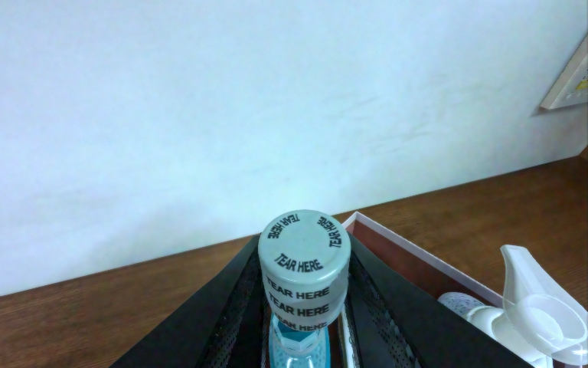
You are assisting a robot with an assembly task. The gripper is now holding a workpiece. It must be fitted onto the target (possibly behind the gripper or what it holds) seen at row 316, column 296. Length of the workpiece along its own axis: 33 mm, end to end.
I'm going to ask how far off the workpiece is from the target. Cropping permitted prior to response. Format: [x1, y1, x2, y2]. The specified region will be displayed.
[210, 178, 400, 368]
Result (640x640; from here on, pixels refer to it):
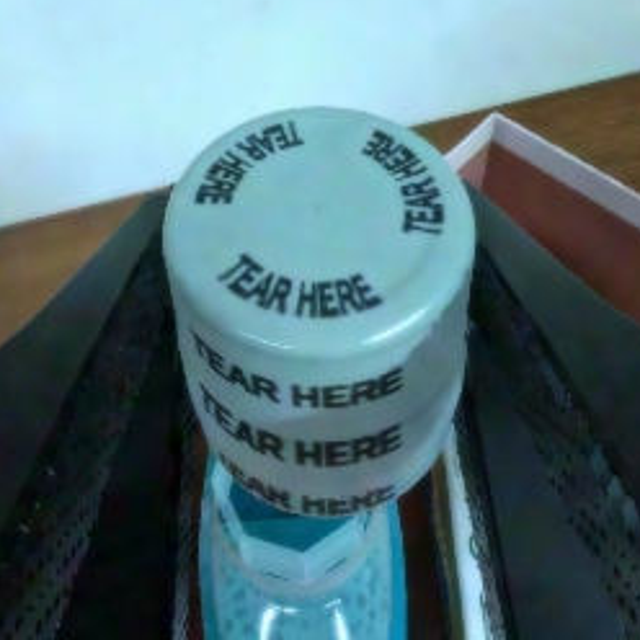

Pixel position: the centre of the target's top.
(292, 467)

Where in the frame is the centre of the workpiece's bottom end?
(324, 378)

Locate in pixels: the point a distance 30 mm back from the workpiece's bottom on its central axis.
(317, 222)

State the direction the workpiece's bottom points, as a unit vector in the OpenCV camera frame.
[0.06, 0.81, 0.59]

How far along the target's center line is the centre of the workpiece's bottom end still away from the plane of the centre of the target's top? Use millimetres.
39 mm

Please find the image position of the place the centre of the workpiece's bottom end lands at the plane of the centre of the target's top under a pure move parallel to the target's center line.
(328, 491)

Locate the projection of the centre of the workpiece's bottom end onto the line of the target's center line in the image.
(279, 351)

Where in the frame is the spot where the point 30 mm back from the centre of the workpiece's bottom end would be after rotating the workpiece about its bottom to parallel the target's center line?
(319, 240)

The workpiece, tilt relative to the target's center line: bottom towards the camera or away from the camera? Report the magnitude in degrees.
towards, 4°

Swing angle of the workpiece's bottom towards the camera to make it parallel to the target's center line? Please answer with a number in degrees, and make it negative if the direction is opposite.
-4

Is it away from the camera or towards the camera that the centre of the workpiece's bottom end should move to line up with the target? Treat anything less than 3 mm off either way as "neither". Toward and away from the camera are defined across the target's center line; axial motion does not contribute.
away
